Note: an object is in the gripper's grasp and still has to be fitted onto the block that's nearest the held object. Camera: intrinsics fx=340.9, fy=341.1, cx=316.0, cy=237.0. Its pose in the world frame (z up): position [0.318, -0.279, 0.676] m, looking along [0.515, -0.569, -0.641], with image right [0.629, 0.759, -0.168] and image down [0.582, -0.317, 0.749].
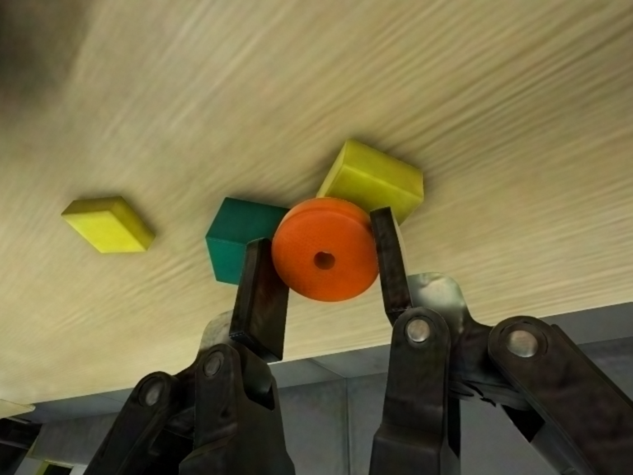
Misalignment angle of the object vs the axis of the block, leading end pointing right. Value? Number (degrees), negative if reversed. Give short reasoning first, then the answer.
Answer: Leading end at (328, 244)
10 mm back along its center line: (325, 259)
If it were straight, that would be at (324, 266)
The difference has a component of 0.1 px right
At about 3.0 px/mm, that's 0.1 / 3.0 = 0.0 mm
Its rear end leans asin(0.0 / 10) = 0° that way
=> 0

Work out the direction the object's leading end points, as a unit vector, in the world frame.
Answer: [0.24, -0.22, -0.95]

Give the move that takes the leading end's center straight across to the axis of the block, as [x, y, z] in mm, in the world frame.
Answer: [2.7, 11.6, 0.0]

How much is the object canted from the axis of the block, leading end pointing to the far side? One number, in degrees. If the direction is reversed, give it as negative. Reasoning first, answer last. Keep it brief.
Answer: Leading end at (328, 244)
10 mm back along its center line: (325, 259)
If it were straight, that would be at (324, 266)
The difference has a component of 5.8 px to the near side
At about 1.77 px/mm, that's 5.8 / 1.77 = 3.3 mm
Its rear end leans asin(3.3 / 10) = 19° that way, so its leading end points to the far side
=> 19

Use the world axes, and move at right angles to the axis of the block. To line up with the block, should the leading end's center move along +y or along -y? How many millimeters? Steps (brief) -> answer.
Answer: Move right ≈ 10.5 mm, along [0.67, 0.75, 0.00]
Move to the far side ≈ -5.7 mm, along [0.75, -0.67, 0.00]
y: 10.5 × 0.75 + -5.7 × -0.67 = 11.7 mm
=> +y, 11.7 mm

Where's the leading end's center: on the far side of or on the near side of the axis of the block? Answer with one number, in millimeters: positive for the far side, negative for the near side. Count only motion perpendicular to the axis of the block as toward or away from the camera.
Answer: 5.7

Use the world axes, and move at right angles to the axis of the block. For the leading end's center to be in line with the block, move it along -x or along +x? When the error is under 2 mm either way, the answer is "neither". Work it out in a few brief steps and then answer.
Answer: Move right ≈ 10.5 mm, along [0.67, 0.75, 0.00]
Move to the far side ≈ -5.7 mm, along [0.75, -0.67, 0.00]
x: 10.5 × 0.67 + -5.7 × 0.75 = 2.8 mm
=> +x

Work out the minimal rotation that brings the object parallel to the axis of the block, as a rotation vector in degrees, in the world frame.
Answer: [13, 14, 0]
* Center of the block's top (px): (362, 212)
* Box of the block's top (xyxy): [308, 164, 425, 250]
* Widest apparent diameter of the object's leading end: 104 px
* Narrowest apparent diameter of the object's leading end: 88 px
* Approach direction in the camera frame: [0.17, -0.75, 0.64]

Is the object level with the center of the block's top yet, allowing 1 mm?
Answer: No
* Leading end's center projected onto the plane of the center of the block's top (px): (333, 219)
